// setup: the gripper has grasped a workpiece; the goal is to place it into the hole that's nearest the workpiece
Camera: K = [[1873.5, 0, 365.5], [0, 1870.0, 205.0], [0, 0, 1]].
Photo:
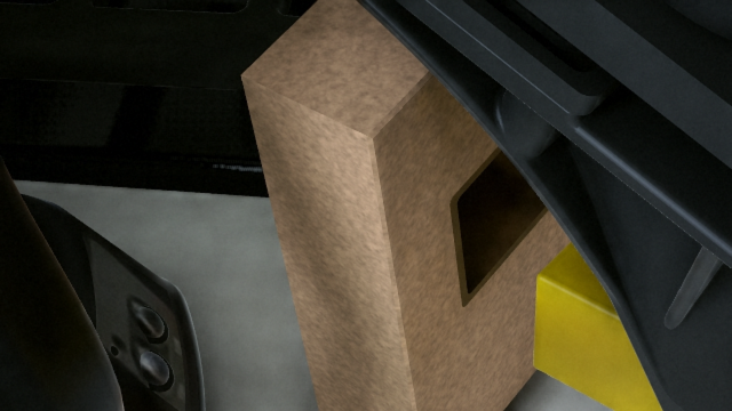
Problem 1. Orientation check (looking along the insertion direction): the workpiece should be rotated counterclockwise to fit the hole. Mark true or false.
True
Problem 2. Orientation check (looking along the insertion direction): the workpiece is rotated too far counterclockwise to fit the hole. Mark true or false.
False
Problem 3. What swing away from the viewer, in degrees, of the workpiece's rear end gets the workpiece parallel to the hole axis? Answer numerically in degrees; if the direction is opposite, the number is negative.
0.7
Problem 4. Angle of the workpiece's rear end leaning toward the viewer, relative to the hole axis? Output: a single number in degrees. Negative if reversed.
0.7
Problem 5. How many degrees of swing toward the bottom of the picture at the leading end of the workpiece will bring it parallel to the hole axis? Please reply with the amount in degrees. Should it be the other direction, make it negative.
0.6
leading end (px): (572, 282)
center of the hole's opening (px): (507, 199)
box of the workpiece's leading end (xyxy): [530, 195, 614, 368]
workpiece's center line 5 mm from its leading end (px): (592, 292)
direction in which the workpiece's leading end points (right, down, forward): [-0.78, -0.41, 0.47]
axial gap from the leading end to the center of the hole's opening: 20.3 mm
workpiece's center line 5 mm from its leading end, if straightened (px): (593, 292)
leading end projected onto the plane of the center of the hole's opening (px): (489, 241)
